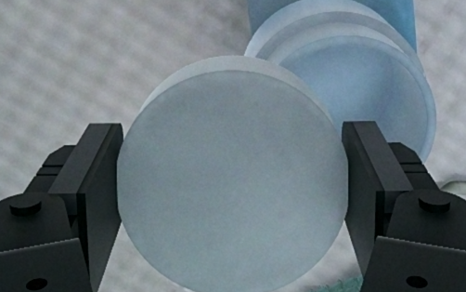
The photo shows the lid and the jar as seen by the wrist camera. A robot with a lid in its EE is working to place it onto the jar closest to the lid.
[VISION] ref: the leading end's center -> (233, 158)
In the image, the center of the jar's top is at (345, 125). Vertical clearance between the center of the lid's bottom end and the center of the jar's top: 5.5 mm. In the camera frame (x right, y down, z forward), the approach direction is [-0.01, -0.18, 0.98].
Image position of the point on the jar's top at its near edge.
(326, 37)

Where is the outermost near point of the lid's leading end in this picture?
(209, 56)

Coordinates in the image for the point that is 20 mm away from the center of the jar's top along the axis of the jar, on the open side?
(361, 158)

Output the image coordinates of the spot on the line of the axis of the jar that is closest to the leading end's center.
(349, 133)

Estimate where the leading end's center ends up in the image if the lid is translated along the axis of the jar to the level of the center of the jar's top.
(233, 149)

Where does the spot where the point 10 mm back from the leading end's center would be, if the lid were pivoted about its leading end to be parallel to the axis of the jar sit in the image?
(233, 176)

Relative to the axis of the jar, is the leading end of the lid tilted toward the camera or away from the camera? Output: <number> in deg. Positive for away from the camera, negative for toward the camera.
4

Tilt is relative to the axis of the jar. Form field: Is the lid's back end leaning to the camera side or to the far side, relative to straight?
The back end leans 4° to the camera side.
